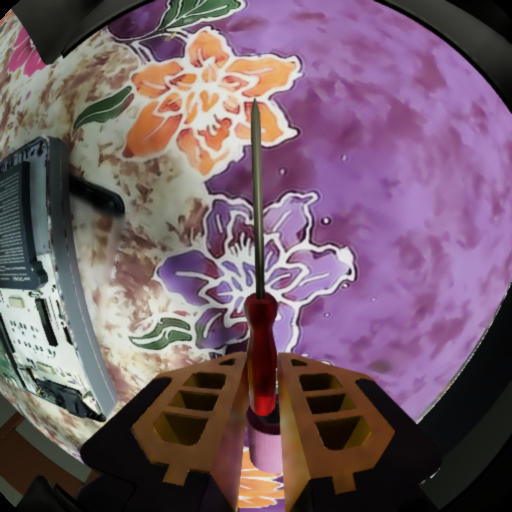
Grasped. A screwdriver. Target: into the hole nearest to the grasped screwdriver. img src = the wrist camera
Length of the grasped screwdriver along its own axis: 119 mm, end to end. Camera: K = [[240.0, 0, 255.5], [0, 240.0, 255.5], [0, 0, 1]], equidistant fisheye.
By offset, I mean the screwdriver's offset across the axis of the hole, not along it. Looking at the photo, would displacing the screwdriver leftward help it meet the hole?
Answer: No
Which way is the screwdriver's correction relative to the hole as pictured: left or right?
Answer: Right
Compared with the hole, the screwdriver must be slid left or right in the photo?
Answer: Right
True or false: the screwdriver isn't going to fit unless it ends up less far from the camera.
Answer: False
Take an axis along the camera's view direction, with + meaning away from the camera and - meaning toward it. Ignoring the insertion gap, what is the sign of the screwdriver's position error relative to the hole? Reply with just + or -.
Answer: -
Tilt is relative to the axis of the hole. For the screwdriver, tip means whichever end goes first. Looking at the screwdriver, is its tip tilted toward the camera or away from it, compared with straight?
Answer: away
